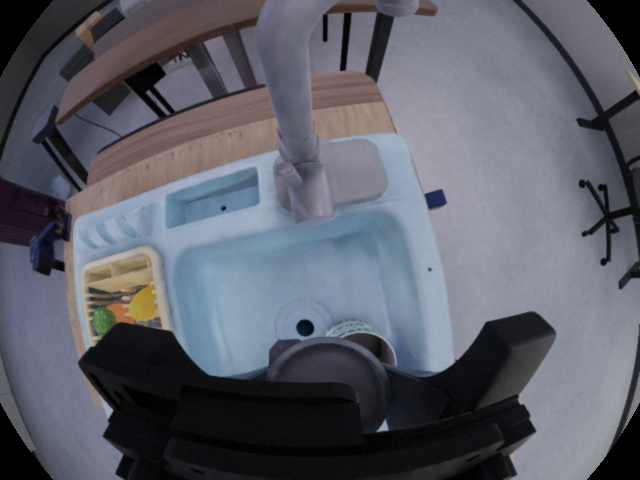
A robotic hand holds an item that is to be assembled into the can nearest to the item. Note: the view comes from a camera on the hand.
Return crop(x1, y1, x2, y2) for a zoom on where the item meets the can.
crop(200, 220, 460, 480)
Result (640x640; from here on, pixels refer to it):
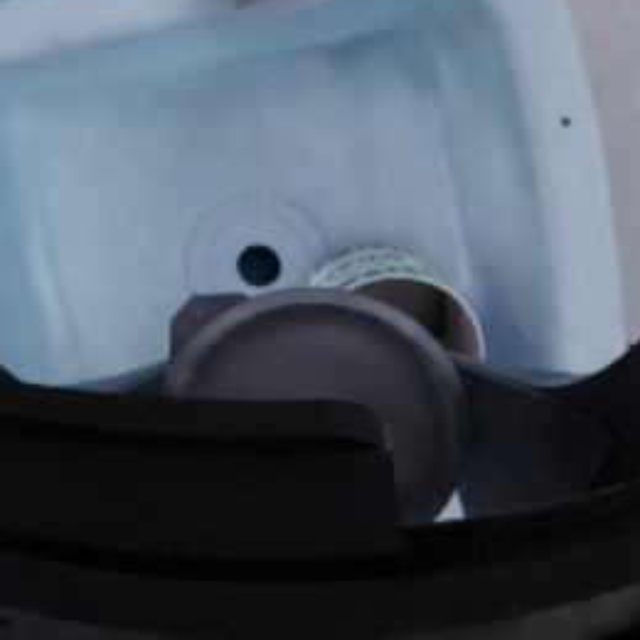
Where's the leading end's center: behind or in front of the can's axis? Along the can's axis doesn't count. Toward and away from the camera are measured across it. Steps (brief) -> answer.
Leading end at [311, 429], can at [391, 363]
Gap along the axis ≈ 65.4 mm
Pushed straight in, it lands at [308, 334]
Its miss has a component of 45.3 px toward the viewer
Scale that way ≈ 2.8 px/mm
Offset = 45.3 / 2.8 = 16.2 mm
Final answer: In front
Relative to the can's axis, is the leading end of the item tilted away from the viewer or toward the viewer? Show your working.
Leading end at [311, 429]
10 mm back along its center line: [311, 441]
If it were straight, that would be at [312, 451]
The difference has a component of 9.0 px toward the viewer
At about 4.06 px/mm, that's 9.0 / 4.06 = 2.2 mm
Its back end leans asin(2.2 / 10) = 13° that way, so its leading end points away from the viewer
Final answer: Away
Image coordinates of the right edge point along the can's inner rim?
[479, 339]
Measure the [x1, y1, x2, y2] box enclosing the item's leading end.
[181, 304, 442, 541]
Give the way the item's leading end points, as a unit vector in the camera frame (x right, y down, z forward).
[0.02, 0.35, 0.94]
